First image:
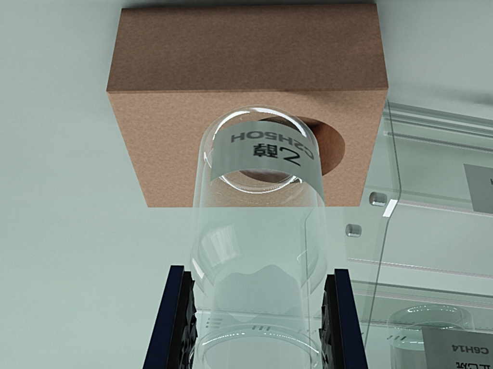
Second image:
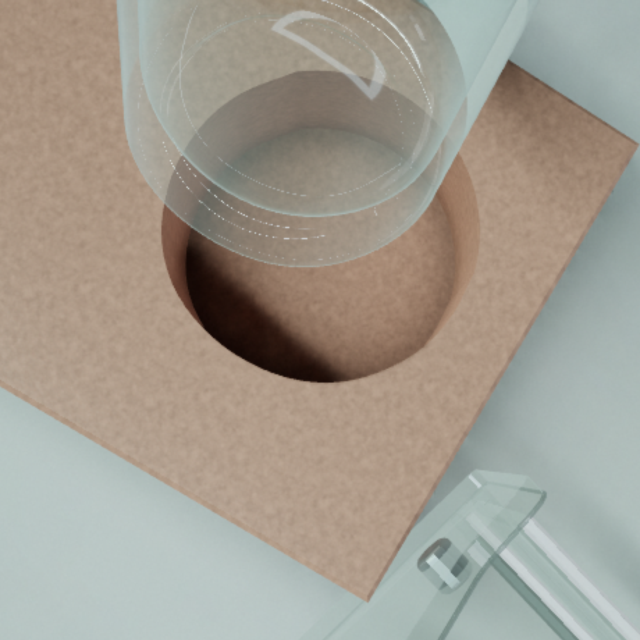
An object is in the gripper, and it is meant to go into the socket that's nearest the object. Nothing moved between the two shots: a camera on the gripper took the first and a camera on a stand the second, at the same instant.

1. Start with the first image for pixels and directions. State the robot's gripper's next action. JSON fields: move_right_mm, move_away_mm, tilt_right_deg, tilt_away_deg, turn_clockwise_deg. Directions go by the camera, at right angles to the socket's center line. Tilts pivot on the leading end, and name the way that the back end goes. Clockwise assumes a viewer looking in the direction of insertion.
{"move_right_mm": 10.5, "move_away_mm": 8.7, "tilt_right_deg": 0, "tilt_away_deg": 15, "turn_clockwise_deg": 0}
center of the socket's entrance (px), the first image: (286, 152)
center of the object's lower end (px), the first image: (258, 151)
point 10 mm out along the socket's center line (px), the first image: (286, 174)
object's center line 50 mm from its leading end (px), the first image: (257, 255)
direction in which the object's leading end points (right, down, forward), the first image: [0.02, -0.68, 0.73]
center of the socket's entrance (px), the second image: (323, 226)
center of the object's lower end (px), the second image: (290, 125)
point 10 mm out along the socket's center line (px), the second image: (323, 209)
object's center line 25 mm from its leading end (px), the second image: (315, 12)
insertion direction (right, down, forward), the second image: [-0.12, 0.05, 0.99]
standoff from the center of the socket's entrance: 5.3 mm
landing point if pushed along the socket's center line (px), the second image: (291, 137)
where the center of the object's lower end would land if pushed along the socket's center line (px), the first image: (258, 139)
